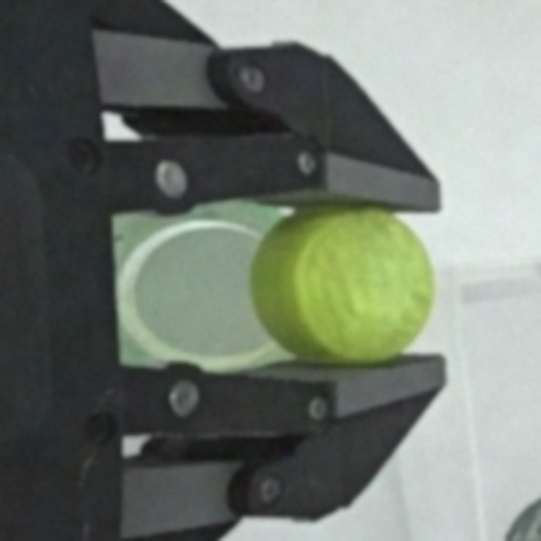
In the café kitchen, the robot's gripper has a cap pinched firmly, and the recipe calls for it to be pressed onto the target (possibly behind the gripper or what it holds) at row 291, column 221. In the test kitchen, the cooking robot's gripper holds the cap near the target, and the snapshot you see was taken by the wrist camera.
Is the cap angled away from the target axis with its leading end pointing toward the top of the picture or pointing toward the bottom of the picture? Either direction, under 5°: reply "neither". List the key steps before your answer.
Leading end at (333, 285)
10 mm back along its center line: (366, 284)
If it were straight, that would be at (346, 282)
The difference has a component of 1.3 px toward the bottom of the picture
At about 5.38 px/mm, that's 1.3 / 5.38 = 0.2 mm
Its rear end leans asin(0.2 / 10) = 1° that way, so its leading end points toward the top of the picture
So: neither
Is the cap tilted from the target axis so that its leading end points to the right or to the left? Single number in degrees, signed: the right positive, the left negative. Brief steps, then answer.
Leading end at (333, 285)
10 mm back along its center line: (366, 284)
If it were straight, that would be at (346, 282)
The difference has a component of 20.9 px to the right
At about 5.95 px/mm, that's 20.9 / 5.95 = 3.5 mm
Its rear end leans asin(3.5 / 10) = 20° that way, so its leading end points to the left
So: -20
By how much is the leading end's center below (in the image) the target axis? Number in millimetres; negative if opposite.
-1.0
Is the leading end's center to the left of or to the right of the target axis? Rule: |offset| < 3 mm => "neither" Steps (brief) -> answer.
Leading end at (333, 285), target at (221, 291)
Gap along the axis ≈ 18.2 mm
Pushed straight on, it lands at (311, 290)
Its miss has a component of 89.5 px to the right
Scale that way ≈ 5.79 px/mm
Offset = 89.5 / 5.79 = 15.5 mm
So: right
